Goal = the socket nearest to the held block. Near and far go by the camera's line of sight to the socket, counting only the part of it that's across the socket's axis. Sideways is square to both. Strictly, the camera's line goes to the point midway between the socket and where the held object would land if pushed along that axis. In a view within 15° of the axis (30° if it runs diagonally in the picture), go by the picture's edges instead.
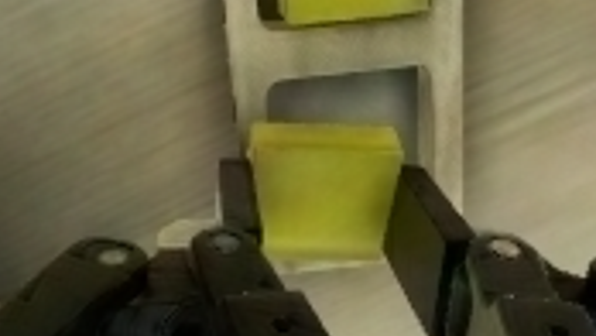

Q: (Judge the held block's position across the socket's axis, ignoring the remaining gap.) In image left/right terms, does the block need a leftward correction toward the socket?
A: No
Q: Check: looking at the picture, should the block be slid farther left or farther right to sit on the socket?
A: Farther right
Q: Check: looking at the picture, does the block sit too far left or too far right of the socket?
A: Too far left
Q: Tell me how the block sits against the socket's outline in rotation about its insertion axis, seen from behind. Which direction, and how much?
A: Clockwise, 9 degrees
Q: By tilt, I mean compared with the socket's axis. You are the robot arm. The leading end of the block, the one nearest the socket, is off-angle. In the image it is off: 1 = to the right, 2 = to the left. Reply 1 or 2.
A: 1
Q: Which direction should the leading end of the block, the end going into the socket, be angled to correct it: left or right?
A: left
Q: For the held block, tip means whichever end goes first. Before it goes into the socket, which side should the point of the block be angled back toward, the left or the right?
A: It should be angled back toward the left.
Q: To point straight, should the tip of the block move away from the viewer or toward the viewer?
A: away
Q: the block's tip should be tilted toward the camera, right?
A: no
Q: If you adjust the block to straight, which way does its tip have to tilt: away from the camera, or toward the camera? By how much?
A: Away from the camera, 13 degrees
